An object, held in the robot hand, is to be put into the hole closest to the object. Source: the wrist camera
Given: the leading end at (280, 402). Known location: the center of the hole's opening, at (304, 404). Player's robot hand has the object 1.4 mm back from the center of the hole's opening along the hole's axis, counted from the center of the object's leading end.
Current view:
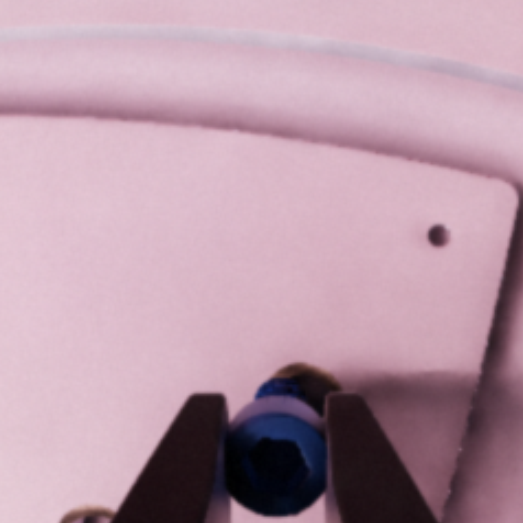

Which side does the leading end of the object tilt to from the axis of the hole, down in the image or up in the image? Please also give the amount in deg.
1 degree up
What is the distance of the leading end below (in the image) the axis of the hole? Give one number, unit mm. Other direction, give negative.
-0.5
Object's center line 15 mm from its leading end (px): (278, 432)
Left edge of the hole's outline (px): (274, 403)
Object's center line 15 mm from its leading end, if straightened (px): (254, 429)
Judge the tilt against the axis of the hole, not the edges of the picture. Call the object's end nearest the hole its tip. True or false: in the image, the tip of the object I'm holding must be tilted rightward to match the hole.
True
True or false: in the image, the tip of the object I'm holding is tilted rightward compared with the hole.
False
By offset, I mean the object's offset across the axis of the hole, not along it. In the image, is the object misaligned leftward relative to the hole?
Yes
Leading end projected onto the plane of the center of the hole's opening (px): (282, 399)
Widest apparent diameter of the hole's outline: 61 px
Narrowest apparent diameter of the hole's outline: 58 px
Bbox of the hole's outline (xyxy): [274, 374, 334, 433]
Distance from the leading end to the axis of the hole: 3.4 mm
